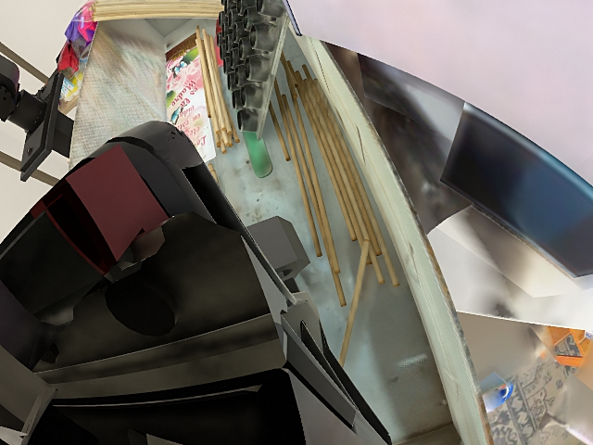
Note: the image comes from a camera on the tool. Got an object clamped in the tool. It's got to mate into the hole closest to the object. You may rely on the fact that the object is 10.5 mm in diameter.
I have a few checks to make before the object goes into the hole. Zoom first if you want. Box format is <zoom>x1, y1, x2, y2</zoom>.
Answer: <zoom>220, 220, 320, 320</zoom>
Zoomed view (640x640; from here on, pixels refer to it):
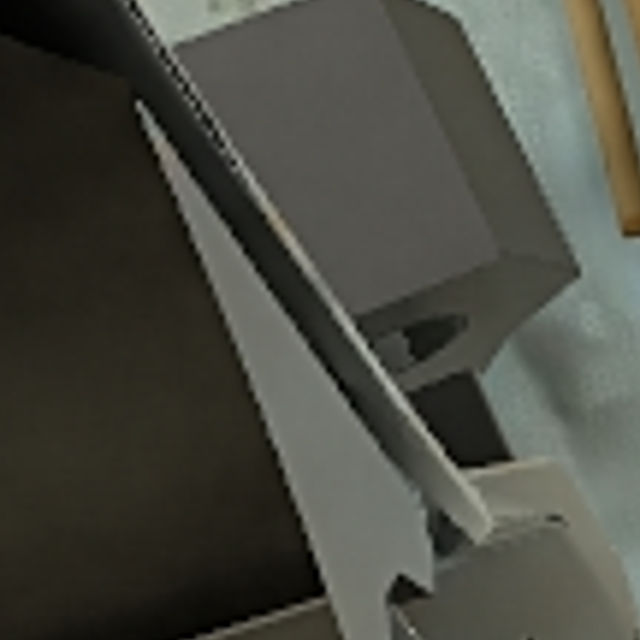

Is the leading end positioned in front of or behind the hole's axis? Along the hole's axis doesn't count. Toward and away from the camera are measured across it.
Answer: in front

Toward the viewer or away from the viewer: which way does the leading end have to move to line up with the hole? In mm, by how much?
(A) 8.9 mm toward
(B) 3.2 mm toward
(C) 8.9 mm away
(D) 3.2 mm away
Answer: C

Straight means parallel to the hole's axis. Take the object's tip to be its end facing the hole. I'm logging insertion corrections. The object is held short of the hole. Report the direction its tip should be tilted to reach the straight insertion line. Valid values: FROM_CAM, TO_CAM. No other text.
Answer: FROM_CAM
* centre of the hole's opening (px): [386, 356]
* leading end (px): [408, 398]
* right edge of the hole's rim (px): [461, 323]
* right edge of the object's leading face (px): [475, 368]
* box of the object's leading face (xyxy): [340, 368, 475, 429]
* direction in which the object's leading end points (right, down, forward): [-0.42, -0.88, 0.23]
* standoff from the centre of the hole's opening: 5.6 mm
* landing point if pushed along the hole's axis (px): [376, 329]
